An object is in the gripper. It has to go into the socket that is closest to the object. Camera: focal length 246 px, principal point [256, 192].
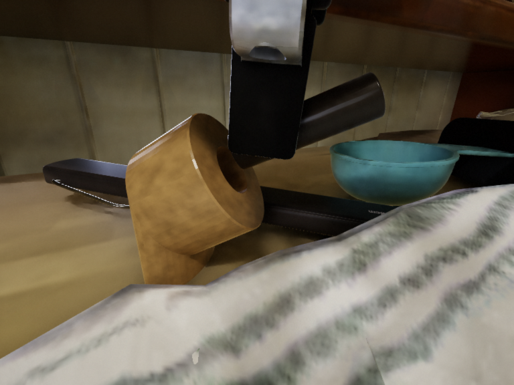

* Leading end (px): [235, 152]
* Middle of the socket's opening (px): [232, 169]
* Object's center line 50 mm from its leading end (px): [378, 93]
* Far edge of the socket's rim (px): [240, 164]
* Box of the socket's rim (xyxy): [216, 146, 246, 193]
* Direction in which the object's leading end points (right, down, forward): [-0.91, 0.32, 0.28]
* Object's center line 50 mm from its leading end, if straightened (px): [373, 75]
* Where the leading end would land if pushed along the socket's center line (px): [231, 154]

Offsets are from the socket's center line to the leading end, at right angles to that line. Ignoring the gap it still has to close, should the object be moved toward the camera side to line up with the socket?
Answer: Yes

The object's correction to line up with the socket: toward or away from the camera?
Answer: Toward

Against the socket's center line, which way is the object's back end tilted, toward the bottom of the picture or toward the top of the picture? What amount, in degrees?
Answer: Down, 6°

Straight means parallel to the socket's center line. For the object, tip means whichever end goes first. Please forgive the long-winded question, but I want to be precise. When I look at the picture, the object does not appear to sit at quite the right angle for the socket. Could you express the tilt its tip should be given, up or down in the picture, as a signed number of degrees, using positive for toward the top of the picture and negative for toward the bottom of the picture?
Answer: -6°
